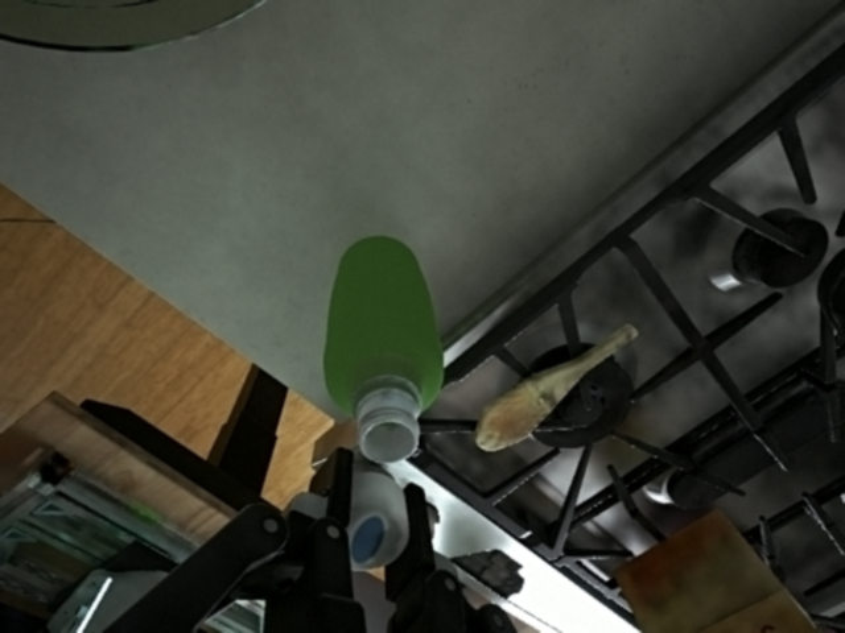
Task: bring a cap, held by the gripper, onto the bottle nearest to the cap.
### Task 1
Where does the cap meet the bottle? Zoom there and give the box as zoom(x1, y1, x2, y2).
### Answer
zoom(240, 320, 480, 560)
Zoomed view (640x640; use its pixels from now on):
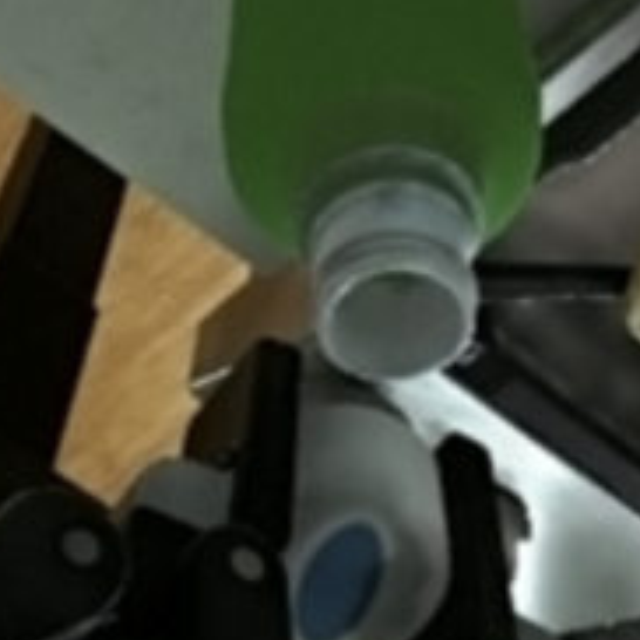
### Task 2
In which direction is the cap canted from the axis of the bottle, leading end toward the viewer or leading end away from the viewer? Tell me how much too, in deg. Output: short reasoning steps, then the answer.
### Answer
Leading end at (334, 491)
10 mm back along its center line: (336, 544)
If it were straight, that would be at (333, 552)
The difference has a component of 7.0 px toward the viewer
At about 5.05 px/mm, that's 7.0 / 5.05 = 1.4 mm
Its tail end leans asin(1.4 / 10) = 8° that way, so its leading end points away from the viewer
Final answer: away, 8 degrees
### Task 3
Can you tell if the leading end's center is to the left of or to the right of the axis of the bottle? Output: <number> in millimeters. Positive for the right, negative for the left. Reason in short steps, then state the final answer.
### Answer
Leading end at (334, 491), bottle at (396, 324)
Gap along the axis ≈ 26.4 mm
Pushed straight on, it lands at (336, 357)
Its miss has a component of 59.8 px to the left
Scale that way ≈ 6.2 px/mm
Offset = 59.8 / 6.2 = 9.6 mm
Final answer: -9.6
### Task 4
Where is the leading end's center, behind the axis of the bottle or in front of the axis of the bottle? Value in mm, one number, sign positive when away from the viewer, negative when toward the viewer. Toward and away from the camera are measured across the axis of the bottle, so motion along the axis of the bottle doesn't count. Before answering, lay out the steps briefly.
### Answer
Leading end at (334, 491), bottle at (396, 324)
Gap along the axis ≈ 26.4 mm
Pushed straight on, it lands at (336, 357)
Its miss has a component of 29.7 px away from the viewer
Scale that way ≈ 4.69 px/mm
Offset = 29.7 / 4.69 = 6.3 mm
Final answer: 6.3
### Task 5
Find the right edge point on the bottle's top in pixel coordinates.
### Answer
(476, 321)
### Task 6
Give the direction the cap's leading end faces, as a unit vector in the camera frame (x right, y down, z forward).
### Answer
[-0.15, -0.32, 0.94]
